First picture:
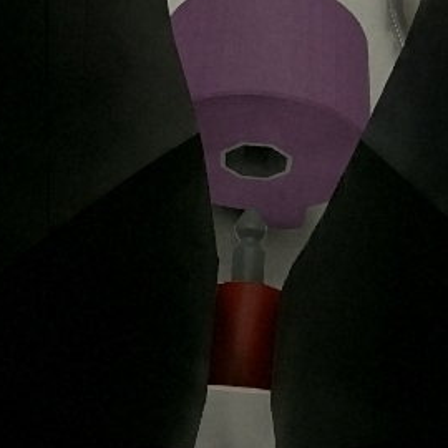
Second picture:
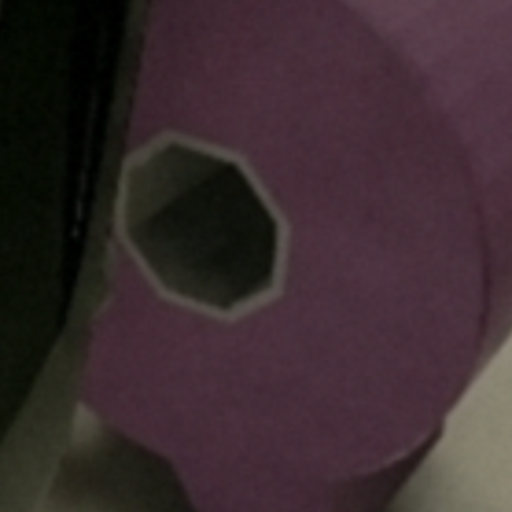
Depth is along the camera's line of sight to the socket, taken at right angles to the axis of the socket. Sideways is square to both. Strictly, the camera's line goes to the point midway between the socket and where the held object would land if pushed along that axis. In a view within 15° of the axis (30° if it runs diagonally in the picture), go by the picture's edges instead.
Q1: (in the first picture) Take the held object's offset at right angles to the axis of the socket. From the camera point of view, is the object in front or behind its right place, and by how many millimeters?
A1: In front, 4.3 mm

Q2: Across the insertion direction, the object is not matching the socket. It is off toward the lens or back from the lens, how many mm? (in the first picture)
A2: Toward the lens, 4.3 mm.

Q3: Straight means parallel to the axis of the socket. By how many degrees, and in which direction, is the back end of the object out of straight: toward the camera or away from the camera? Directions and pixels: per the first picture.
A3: 5°, away from the camera

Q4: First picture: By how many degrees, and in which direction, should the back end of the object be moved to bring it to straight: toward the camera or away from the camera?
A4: 5°, toward the camera

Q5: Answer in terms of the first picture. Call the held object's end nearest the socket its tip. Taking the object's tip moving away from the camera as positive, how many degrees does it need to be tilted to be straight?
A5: 5°
